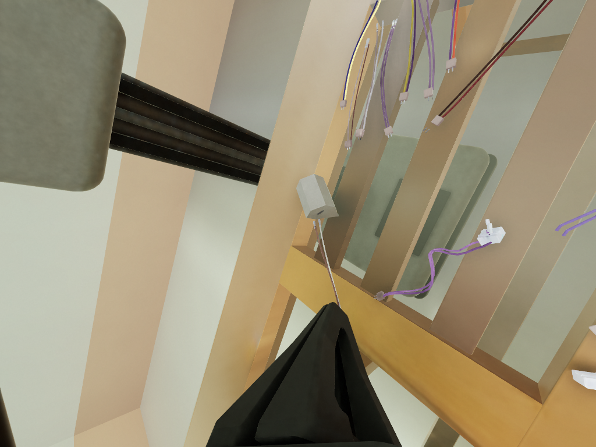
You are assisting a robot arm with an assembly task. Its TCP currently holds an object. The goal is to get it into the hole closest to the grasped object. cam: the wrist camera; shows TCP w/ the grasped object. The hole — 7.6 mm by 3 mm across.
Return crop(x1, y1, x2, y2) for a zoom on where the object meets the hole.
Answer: crop(280, 180, 380, 280)
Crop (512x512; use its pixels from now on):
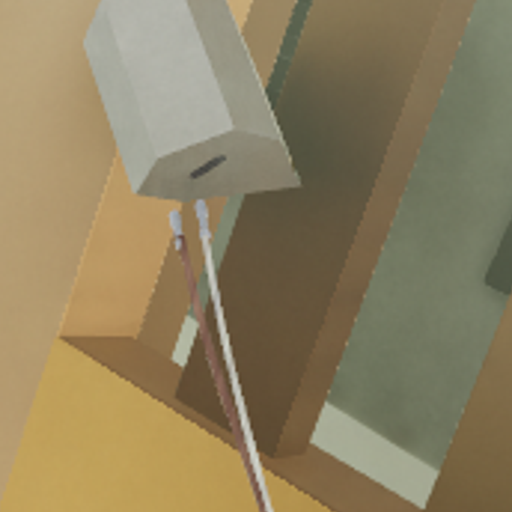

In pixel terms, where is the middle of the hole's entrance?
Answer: (206, 167)

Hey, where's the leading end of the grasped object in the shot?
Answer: (186, 206)

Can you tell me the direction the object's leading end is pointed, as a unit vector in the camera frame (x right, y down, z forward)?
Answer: [-0.13, -0.76, 0.63]

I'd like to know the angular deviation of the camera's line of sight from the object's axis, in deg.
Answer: 51°

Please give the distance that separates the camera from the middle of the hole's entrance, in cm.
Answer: 18.6 cm

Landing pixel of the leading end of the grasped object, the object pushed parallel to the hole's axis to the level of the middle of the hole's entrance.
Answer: (179, 185)

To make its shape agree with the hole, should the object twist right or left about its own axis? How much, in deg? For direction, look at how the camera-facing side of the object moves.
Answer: Unclear from this view: probably between 49° left and 13° left. A closer look or another angle would help.

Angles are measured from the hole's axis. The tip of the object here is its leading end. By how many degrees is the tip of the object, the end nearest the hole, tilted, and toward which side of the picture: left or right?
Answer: 4° to the right

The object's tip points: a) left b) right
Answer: b

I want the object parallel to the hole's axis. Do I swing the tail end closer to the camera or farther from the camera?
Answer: farther

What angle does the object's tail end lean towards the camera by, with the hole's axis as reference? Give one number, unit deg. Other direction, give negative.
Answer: 19

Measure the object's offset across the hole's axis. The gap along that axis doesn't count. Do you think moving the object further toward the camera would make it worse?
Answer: No

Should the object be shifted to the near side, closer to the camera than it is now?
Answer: Yes
